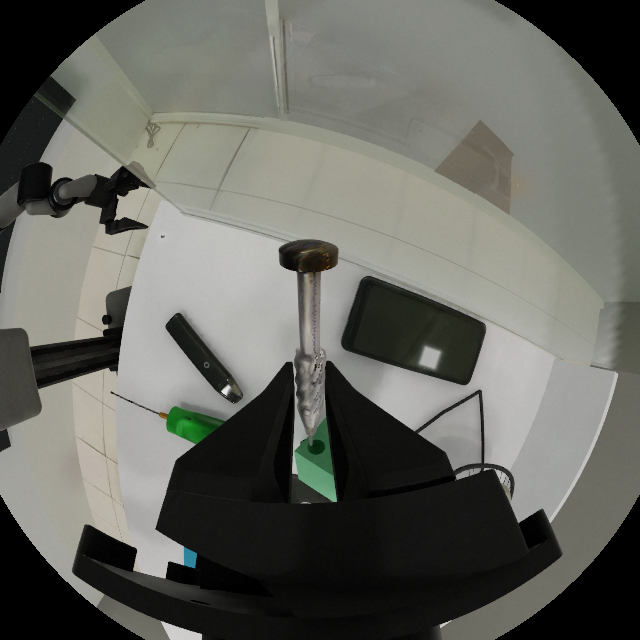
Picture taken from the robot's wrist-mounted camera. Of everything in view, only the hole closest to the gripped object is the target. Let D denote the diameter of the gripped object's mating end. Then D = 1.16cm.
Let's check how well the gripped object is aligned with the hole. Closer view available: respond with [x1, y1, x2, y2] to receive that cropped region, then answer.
[250, 380, 350, 480]
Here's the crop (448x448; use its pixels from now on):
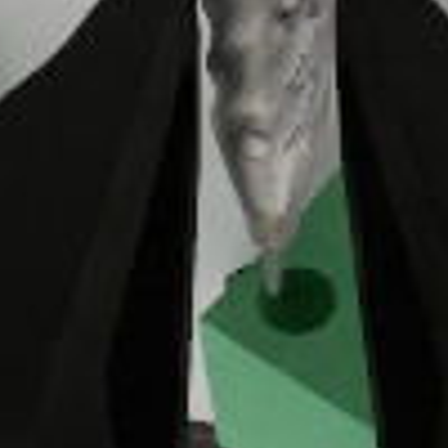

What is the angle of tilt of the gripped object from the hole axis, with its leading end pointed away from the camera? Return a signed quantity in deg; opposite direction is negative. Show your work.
If it were straight, the gripped object would be seen about 30° from end-on
It's seen about 26° from end-on
Its back end leans 30 - 26 = 4° towards the camera, so its leading end points away from the camera
=> 4

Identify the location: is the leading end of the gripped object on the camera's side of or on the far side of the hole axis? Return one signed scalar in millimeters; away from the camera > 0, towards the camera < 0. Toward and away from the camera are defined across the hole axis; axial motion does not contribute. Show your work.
Leading end at (273, 288), hole at (296, 300)
Gap along the axis ≈ 12.1 mm
Pushed straight in, it lands at (275, 325)
Its miss has a component of 25.1 px towards the camera
Scale that way ≈ 5.41 px/mm
Offset = 25.1 / 5.41 = 4.6 mm
=> -4.6

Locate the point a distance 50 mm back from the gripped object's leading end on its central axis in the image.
(268, 92)

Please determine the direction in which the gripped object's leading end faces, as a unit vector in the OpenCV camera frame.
[-0.02, 0.82, 0.58]

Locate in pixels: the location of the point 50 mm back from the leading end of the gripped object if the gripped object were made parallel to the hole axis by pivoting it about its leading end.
(264, 69)

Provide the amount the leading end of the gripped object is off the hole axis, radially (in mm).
5.8 mm
